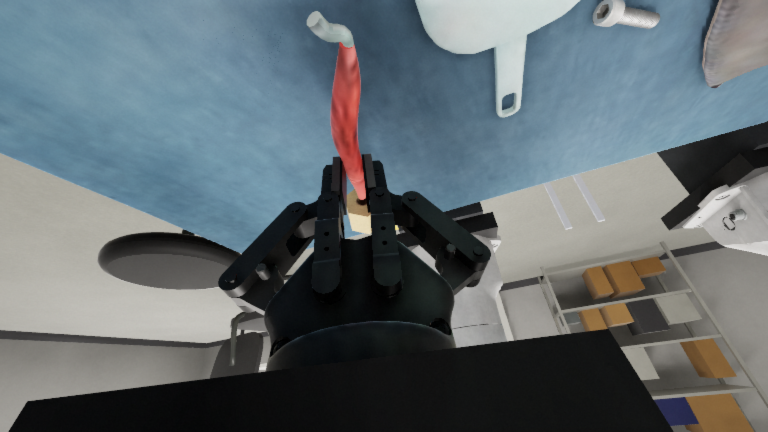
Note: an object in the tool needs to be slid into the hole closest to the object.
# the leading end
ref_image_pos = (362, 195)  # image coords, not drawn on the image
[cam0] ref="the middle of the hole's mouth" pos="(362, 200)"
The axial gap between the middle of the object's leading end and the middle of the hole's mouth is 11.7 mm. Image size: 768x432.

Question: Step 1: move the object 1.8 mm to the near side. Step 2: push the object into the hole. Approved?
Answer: No. That move goes the wrong way. Tilt the object's back end 16 degrees to the far side, pivoting on its leading end. Move the object 1.8 mm to the far side. Then guide it straight in.

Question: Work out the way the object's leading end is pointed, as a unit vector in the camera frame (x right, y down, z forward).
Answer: [-0.02, 0.25, 0.97]

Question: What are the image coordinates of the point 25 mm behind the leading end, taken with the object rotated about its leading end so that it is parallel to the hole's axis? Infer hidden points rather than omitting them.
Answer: (360, 180)

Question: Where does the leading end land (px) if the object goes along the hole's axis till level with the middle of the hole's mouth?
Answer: (362, 202)
